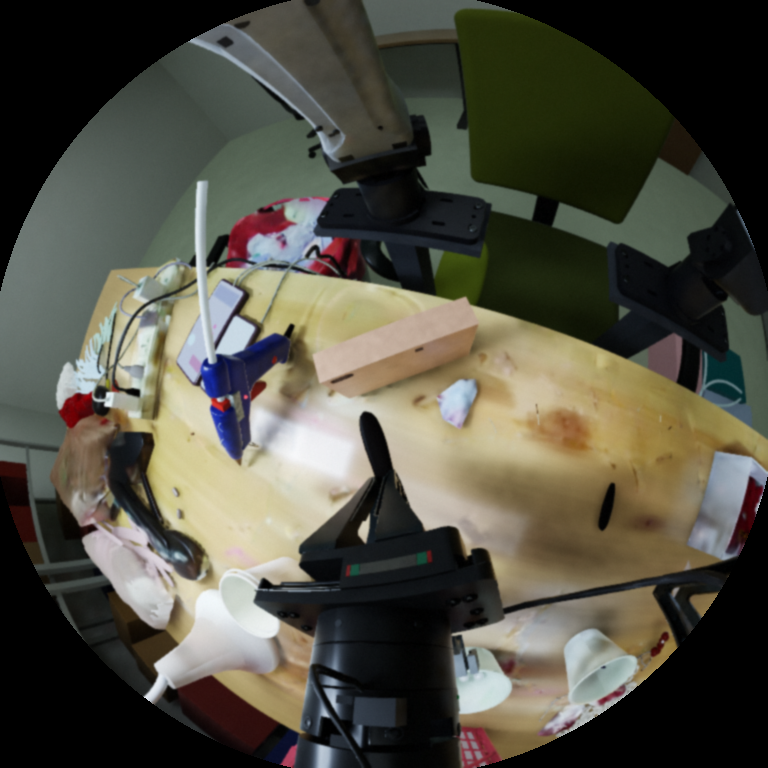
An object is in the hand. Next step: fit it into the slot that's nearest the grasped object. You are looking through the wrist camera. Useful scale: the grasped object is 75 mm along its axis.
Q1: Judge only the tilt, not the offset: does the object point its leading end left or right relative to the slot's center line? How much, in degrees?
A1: Right, 0.8 degrees
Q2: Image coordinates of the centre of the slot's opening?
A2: [341, 378]
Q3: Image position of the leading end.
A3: [365, 411]
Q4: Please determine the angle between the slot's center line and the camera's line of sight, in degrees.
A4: 71.1 degrees
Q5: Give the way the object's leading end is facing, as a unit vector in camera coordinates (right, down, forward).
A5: [-0.29, -0.93, 0.22]
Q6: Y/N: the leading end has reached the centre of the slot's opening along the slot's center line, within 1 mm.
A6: No
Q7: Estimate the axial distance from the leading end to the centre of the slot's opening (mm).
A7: 27.8 mm
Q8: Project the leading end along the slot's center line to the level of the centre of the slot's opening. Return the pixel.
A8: [353, 375]
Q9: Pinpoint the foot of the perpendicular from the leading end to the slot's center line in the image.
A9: [352, 415]
